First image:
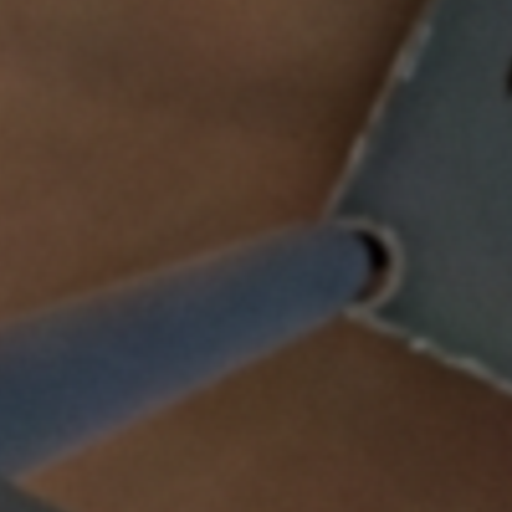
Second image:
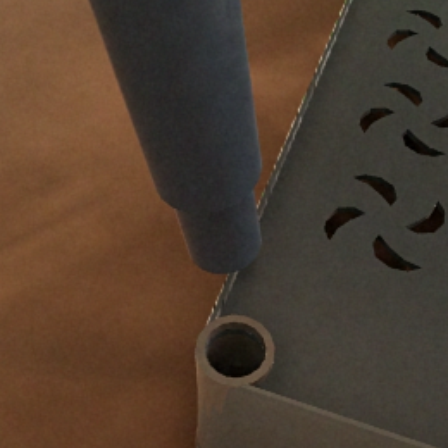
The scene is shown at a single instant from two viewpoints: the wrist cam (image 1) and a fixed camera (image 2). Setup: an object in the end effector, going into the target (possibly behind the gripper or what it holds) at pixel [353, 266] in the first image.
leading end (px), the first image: [330, 263]
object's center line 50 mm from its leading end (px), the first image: [256, 295]
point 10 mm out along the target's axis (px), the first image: [350, 271]
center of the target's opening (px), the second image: [234, 349]
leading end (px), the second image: [224, 243]
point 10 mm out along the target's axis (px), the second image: [236, 325]
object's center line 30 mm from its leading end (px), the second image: [191, 106]
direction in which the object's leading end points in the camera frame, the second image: [0.15, 0.55, 0.82]
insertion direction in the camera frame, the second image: [0.00, 0.57, 0.82]
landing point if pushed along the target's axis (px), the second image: [223, 335]
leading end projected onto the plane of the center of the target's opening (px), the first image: [341, 246]
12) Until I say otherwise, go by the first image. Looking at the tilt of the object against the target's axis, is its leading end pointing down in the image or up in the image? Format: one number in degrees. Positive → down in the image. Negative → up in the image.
0
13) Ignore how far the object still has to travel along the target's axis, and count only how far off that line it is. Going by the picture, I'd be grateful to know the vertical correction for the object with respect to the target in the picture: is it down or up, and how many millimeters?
Down, 3.4 mm
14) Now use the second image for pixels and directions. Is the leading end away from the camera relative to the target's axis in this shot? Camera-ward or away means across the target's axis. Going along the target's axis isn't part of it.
yes
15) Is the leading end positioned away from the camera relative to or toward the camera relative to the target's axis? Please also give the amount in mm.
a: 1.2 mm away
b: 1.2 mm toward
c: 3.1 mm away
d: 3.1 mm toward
c
